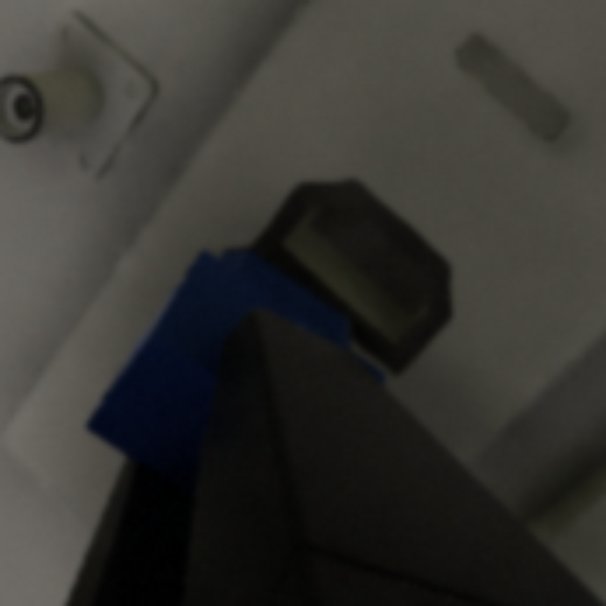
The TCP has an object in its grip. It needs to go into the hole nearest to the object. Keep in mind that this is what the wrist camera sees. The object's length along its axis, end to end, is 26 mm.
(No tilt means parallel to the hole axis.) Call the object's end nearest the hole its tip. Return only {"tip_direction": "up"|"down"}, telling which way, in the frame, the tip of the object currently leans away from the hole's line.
{"tip_direction": "up"}
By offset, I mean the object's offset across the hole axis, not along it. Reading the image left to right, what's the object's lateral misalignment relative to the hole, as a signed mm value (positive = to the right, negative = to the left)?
-5.9 mm
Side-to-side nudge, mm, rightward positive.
5.9 mm
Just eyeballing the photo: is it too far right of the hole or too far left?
It's too far left.
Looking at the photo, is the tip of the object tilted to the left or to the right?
To the left.
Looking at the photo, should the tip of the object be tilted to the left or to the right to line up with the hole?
To the right.
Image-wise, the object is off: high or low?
Low
